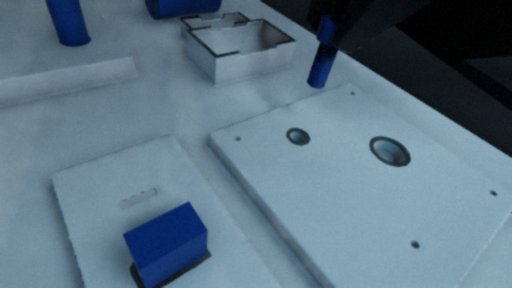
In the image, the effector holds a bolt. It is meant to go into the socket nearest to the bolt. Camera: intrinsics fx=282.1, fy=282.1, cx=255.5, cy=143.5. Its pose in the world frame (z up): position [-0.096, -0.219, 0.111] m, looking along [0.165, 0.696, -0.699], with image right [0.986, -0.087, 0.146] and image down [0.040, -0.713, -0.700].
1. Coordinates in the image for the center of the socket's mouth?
(298, 136)

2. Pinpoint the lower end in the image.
(315, 84)

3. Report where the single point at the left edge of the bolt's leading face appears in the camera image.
(306, 81)

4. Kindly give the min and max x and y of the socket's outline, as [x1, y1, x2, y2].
[289, 130, 306, 142]

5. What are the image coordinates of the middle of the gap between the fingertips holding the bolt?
(330, 41)

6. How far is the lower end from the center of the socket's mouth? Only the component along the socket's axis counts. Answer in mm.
30 mm

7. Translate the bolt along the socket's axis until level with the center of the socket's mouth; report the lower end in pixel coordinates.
(298, 132)

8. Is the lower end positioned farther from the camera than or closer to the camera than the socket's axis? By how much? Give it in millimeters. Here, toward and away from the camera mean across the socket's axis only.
3 mm farther

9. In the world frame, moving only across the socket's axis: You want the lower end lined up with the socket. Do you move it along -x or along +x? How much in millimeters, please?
1 mm -x

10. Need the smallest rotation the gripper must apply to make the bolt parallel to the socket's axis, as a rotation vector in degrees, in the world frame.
[0, -1, 0]

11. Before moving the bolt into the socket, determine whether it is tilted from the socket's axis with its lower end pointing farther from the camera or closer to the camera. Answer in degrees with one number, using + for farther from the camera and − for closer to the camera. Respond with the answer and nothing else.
-0.3

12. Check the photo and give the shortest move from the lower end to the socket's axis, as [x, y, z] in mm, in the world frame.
[-0.9, -2.9, 0.0]
